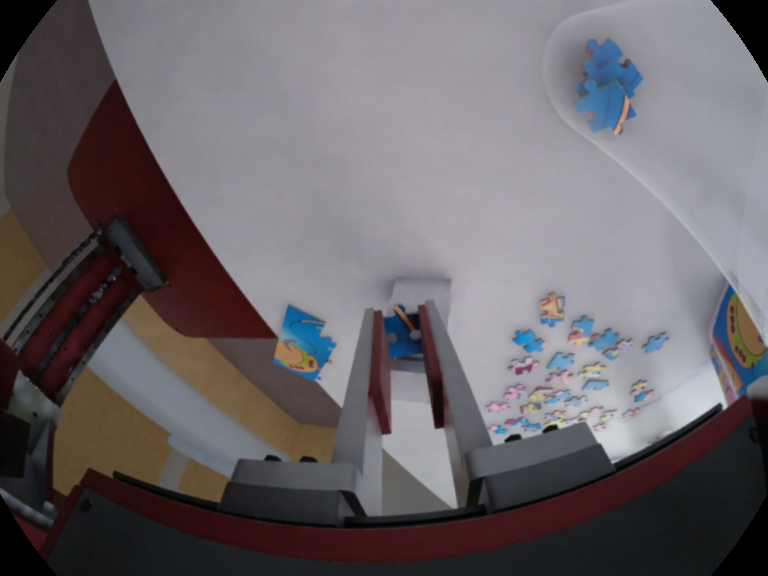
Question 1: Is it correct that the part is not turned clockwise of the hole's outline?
Yes
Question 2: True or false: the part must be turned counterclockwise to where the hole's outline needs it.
False
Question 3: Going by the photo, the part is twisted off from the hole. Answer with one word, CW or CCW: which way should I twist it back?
CW
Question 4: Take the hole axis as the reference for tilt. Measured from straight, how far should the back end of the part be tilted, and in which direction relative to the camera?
14°, toward the camera
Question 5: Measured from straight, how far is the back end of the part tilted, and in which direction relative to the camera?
14°, away from the camera
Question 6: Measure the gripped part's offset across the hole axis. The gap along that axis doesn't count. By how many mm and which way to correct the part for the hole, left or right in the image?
2.3 mm right
